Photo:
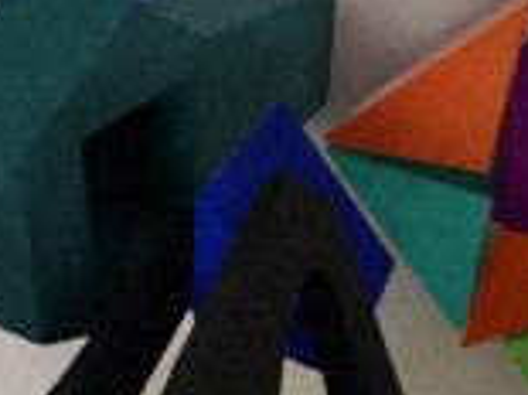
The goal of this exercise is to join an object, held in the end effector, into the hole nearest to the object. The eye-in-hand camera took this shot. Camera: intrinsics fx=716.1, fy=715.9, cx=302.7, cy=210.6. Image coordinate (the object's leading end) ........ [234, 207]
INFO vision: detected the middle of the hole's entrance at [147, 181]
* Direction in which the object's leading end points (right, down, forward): [-0.91, -0.35, 0.21]
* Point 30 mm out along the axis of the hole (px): [306, 232]
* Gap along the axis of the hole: 15.9 mm
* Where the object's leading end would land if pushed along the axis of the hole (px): [154, 182]
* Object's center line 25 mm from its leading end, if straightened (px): [375, 252]
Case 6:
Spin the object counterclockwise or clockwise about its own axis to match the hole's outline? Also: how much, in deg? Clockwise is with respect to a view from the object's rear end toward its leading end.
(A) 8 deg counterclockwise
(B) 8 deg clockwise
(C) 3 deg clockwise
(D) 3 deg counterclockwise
B
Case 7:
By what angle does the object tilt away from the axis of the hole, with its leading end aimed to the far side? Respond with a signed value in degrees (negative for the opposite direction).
-8
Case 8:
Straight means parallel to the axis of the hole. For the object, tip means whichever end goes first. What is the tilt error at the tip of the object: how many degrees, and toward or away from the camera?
8° toward the camera
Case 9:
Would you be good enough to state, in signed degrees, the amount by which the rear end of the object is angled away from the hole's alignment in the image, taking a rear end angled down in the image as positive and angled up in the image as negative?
+4°
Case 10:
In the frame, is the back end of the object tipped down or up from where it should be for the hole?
down
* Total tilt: 8 deg
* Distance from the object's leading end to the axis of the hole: 2.3 mm
